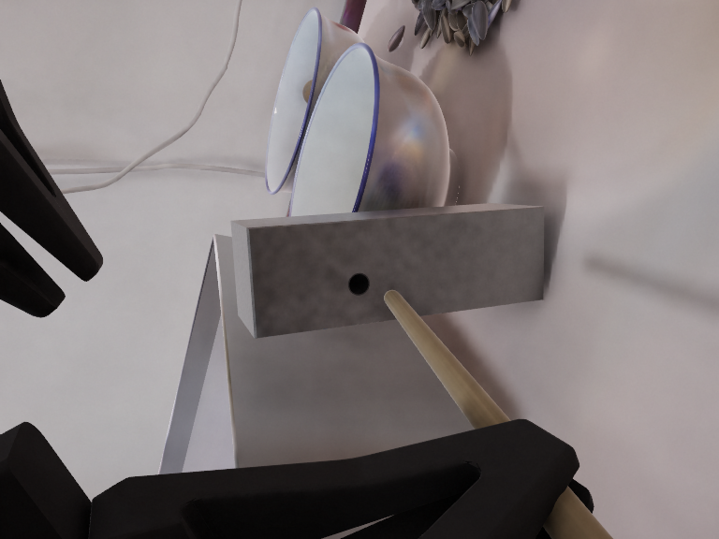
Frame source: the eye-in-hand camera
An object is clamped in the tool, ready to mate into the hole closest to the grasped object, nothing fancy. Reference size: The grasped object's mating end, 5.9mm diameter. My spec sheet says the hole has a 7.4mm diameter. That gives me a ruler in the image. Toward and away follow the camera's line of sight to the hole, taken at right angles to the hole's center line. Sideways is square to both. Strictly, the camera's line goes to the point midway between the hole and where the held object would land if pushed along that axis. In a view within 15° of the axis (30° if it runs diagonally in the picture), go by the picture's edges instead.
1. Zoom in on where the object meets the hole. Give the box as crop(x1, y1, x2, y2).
crop(330, 240, 440, 350)
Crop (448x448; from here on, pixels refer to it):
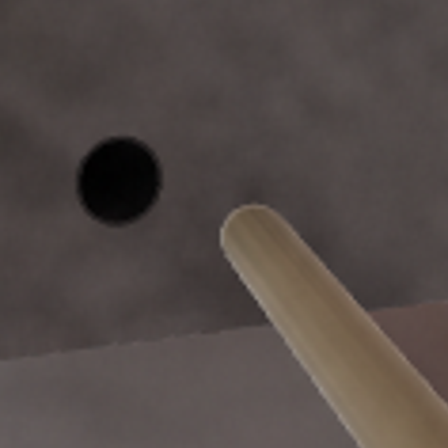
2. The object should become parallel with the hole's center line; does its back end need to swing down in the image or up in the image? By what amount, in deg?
Up, 9.8°
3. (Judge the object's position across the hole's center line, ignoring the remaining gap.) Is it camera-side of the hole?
No.
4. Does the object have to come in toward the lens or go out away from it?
in
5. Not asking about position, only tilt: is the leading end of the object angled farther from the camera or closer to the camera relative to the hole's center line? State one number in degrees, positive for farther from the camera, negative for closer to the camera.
+5.3
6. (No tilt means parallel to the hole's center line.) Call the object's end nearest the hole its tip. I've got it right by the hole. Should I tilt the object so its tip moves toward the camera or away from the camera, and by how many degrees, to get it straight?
Tip toward the camera, 5.3°
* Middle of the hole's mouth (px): (119, 181)
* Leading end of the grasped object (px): (249, 231)
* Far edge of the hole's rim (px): (153, 197)
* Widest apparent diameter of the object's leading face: 65 px
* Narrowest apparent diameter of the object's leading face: 60 px
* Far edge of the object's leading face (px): (276, 245)
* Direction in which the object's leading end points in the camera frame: [-0.19, -0.26, 0.95]
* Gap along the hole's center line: 0.017 m
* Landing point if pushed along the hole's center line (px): (176, 197)
